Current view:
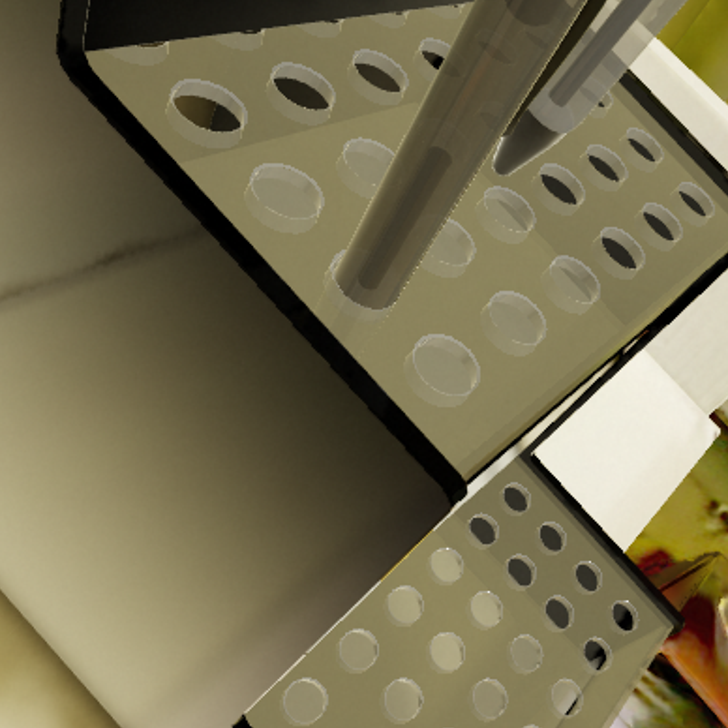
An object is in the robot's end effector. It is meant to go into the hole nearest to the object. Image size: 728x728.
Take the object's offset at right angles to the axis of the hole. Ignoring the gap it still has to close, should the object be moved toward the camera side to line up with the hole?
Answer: Yes

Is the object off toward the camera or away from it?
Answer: away

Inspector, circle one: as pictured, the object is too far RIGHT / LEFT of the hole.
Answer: Right

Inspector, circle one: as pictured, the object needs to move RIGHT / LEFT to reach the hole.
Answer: Left

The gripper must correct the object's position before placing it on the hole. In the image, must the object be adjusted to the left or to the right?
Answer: To the left

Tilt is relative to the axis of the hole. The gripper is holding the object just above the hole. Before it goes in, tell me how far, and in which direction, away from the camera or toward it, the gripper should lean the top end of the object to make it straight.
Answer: 2 degrees, away from the camera

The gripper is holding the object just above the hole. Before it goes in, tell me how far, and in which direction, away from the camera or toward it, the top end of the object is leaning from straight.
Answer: 2 degrees, toward the camera

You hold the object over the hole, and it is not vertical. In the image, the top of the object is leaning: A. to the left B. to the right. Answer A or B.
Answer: B

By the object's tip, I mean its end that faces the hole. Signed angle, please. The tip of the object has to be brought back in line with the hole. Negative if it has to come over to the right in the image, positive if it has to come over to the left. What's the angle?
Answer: -5°
